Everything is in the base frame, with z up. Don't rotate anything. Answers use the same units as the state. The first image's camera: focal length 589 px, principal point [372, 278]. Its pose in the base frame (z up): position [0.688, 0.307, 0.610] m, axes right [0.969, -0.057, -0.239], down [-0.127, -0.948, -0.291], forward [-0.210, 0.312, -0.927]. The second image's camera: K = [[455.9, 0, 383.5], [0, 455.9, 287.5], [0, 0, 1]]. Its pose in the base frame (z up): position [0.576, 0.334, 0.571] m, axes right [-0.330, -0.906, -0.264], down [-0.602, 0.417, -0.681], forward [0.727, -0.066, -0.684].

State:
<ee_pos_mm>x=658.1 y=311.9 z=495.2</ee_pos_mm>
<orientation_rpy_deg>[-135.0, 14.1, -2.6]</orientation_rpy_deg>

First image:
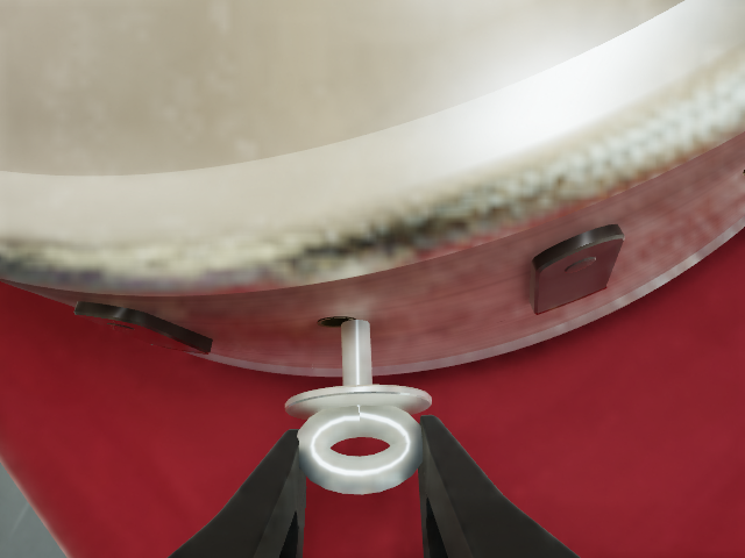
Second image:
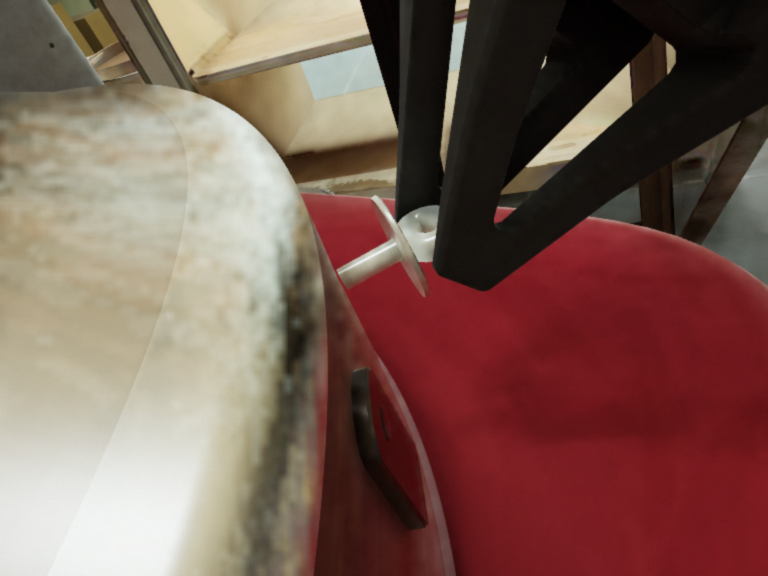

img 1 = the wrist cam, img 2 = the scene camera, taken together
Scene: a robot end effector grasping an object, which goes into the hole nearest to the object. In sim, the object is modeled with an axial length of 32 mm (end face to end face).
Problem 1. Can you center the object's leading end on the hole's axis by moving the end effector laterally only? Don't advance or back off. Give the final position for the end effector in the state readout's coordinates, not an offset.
x=654.0 y=311.9 z=494.1
